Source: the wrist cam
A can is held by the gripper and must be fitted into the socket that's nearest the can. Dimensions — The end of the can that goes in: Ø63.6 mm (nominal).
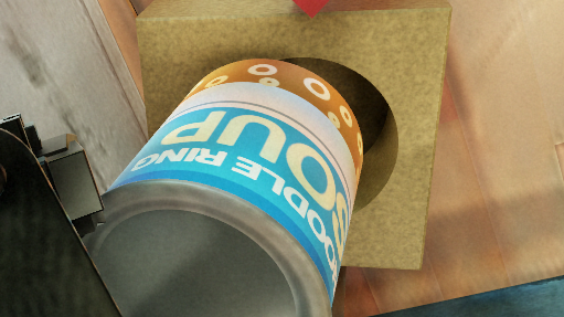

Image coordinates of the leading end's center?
(265, 148)
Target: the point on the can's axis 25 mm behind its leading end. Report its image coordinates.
(247, 185)
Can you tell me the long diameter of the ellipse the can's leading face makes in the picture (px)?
190
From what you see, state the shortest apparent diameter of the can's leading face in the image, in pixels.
164
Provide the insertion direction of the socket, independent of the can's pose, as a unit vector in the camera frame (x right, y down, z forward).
[0.21, -0.46, 0.86]
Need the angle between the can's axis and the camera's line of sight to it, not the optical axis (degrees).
30
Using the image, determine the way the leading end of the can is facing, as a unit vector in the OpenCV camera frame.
[0.35, -0.49, 0.80]
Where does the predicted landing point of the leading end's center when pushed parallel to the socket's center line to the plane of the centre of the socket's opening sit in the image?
(267, 136)
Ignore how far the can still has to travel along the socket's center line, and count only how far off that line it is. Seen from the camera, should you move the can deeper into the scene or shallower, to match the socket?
Deeper
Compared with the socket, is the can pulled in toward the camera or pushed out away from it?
Pulled in
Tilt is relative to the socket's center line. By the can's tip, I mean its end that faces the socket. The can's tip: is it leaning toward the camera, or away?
toward
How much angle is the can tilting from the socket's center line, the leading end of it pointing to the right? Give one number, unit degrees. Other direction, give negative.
8
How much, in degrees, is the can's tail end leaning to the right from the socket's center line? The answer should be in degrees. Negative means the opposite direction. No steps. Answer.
-8
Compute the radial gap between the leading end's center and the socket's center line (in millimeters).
11.9
